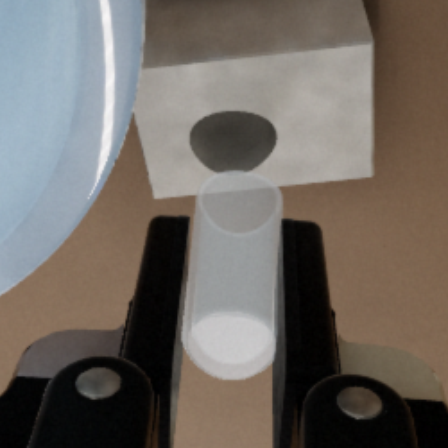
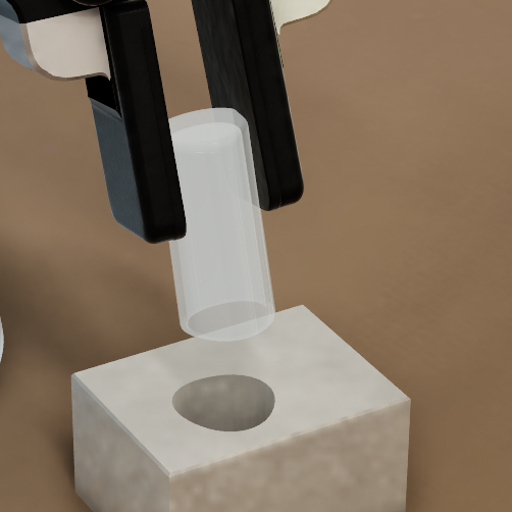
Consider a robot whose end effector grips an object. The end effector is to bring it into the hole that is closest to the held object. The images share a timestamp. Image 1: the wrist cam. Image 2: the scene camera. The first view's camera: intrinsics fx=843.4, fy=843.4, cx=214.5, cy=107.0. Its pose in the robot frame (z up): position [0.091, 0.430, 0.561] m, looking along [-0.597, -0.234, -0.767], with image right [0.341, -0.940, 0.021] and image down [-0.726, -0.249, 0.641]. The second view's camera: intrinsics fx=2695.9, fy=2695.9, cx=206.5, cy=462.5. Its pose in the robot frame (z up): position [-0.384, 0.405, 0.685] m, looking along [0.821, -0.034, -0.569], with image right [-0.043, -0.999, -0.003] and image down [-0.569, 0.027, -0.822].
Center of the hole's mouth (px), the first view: (232, 142)
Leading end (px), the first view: (239, 203)
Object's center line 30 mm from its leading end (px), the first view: (232, 326)
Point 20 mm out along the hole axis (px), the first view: (237, 218)
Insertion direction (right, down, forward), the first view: [-0.02, -0.64, 0.77]
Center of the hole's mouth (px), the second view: (225, 402)
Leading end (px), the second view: (229, 320)
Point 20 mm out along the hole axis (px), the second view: (225, 298)
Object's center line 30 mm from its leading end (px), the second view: (205, 149)
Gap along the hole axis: 16.0 mm
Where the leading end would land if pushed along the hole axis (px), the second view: (229, 402)
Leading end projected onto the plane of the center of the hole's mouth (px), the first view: (235, 144)

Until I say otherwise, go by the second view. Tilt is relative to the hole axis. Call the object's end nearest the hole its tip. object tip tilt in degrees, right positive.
7

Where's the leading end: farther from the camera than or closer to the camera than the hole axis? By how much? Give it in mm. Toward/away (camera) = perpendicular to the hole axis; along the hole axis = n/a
Closer, 0.1 mm

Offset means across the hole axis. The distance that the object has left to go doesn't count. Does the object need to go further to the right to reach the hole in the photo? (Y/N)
N

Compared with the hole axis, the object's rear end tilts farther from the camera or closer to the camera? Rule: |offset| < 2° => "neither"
Farther

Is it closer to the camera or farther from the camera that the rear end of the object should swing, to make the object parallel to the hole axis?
Closer

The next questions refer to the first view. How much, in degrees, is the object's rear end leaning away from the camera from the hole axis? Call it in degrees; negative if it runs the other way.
-8

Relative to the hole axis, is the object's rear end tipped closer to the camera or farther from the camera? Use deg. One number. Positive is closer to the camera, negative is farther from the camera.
8
